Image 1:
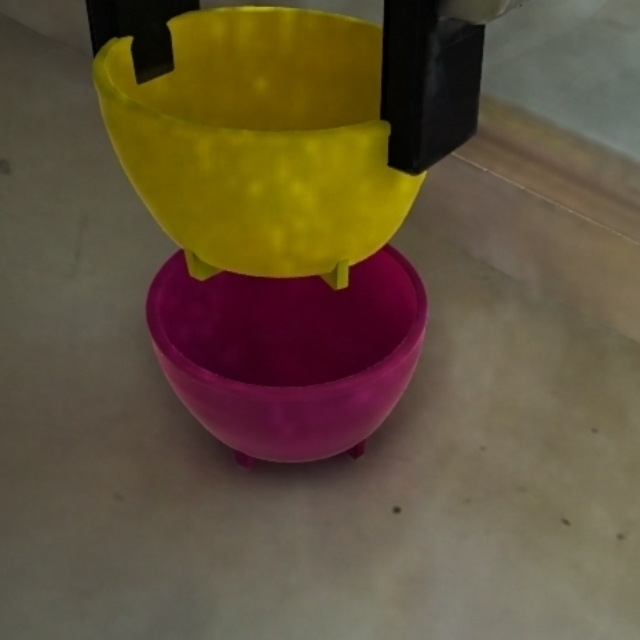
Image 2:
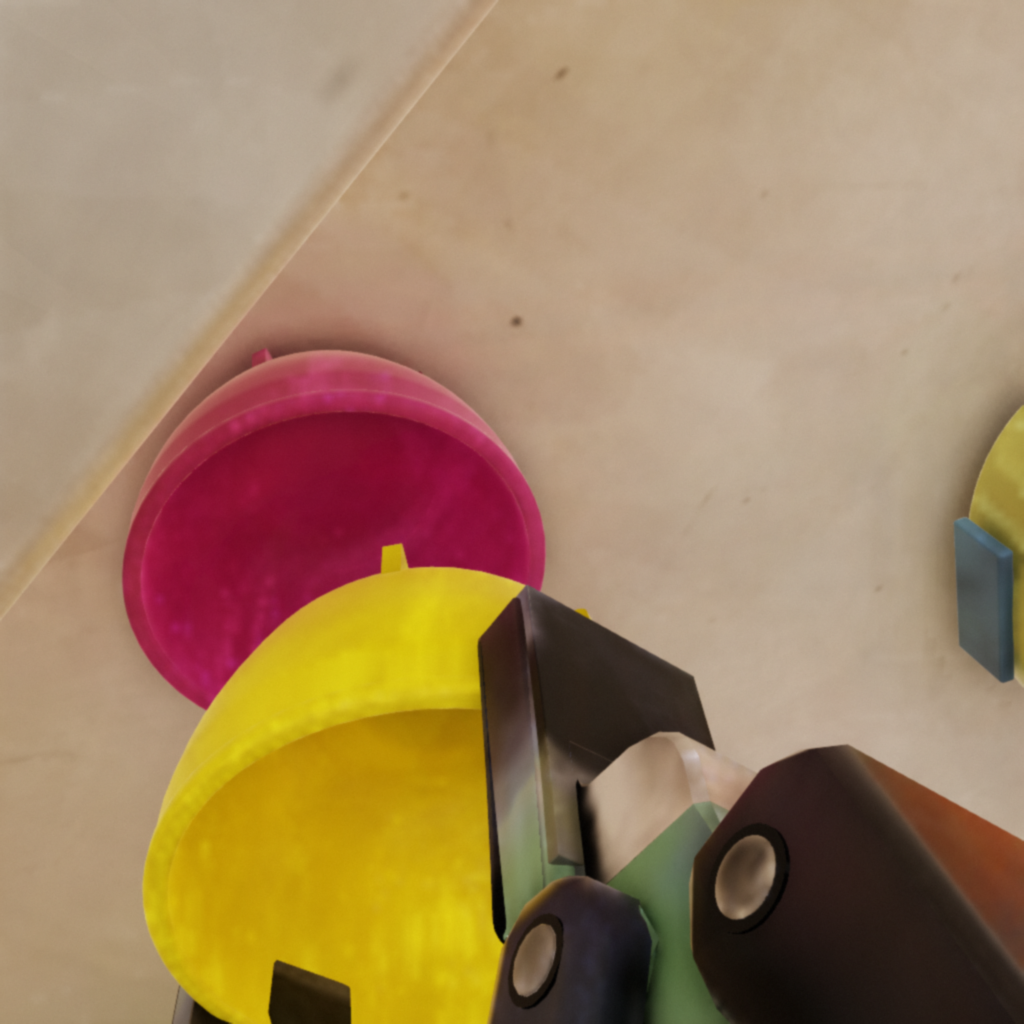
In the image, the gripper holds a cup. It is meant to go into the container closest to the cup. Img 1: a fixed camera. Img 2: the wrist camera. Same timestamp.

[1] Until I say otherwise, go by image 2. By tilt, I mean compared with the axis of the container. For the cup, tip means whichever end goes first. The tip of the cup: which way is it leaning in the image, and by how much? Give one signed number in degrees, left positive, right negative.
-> -7°
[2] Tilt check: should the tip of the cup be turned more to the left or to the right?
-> left
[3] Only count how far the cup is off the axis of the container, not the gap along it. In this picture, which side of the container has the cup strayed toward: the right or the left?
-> It has strayed toward the right.
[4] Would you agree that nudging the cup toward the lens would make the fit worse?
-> No
